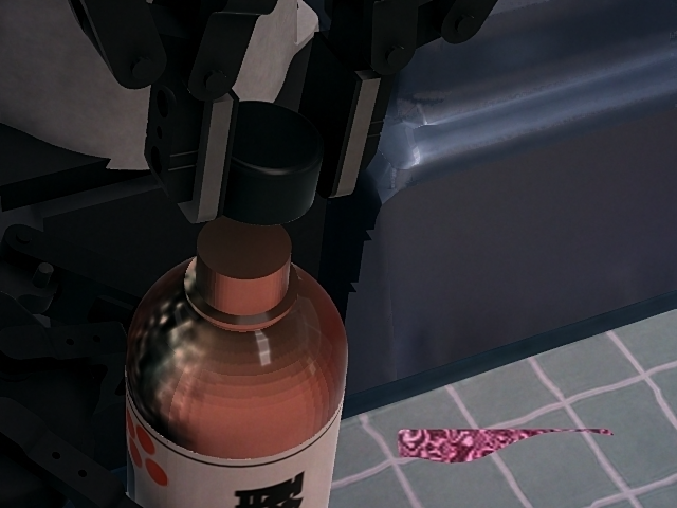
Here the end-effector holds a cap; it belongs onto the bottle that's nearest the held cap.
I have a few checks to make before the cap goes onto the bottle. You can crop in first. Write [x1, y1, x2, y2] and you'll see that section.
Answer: [110, 40, 410, 340]
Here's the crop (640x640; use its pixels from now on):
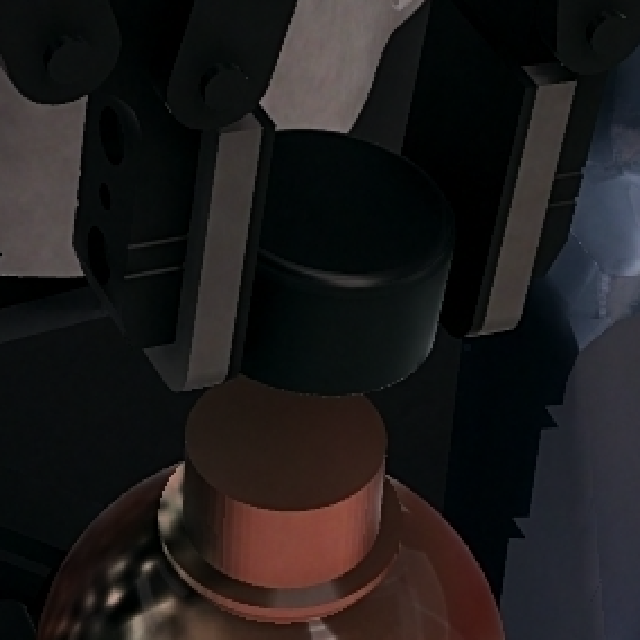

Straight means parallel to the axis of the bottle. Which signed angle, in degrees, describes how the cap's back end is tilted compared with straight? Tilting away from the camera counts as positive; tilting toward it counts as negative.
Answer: +5°

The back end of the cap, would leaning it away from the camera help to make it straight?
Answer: No

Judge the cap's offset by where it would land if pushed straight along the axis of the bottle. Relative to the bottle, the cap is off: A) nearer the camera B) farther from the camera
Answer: A

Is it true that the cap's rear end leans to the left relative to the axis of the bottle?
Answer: No
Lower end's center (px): (306, 312)
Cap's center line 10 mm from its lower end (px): (320, 245)
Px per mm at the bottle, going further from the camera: 5.8

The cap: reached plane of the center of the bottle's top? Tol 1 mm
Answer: No
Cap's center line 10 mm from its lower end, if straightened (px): (310, 249)
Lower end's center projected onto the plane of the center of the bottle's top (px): (297, 459)
